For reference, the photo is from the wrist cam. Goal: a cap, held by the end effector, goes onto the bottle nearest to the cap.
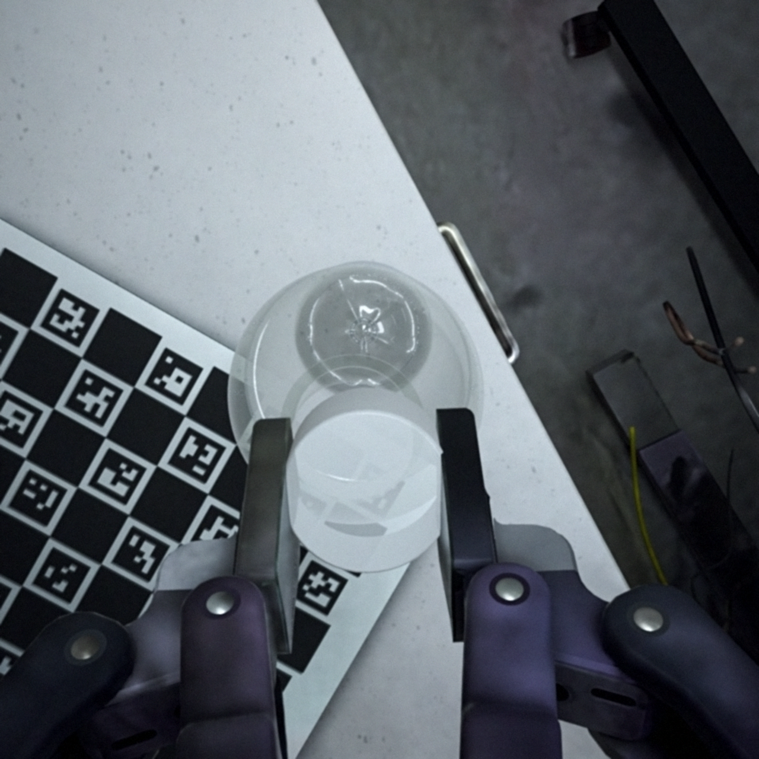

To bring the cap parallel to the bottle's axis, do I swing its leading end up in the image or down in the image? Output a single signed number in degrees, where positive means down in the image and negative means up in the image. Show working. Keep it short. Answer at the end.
Leading end at (367, 463)
10 mm back along its center line: (367, 479)
If it were straight, that would be at (367, 476)
The difference has a component of 3.9 px down in the image
At about 5.45 px/mm, that's 3.9 / 5.45 = 0.7 mm
Its rear end leans asin(0.7 / 10) = 4° that way, so its leading end points up in the image
So: 4
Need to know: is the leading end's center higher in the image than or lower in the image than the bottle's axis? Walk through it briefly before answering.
Leading end at (367, 463), bottle at (352, 428)
Gap along the axis ≈ 32.7 mm
Pushed straight on, it lands at (368, 430)
Its miss has a component of 2.8 px down in the image
Scale that way ≈ 4.36 px/mm
Offset = 2.8 / 4.36 = 0.6 mm
So: lower
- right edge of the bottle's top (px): (426, 427)
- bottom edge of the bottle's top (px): (353, 499)
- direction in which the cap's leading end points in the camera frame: [-0.01, -0.20, 0.98]
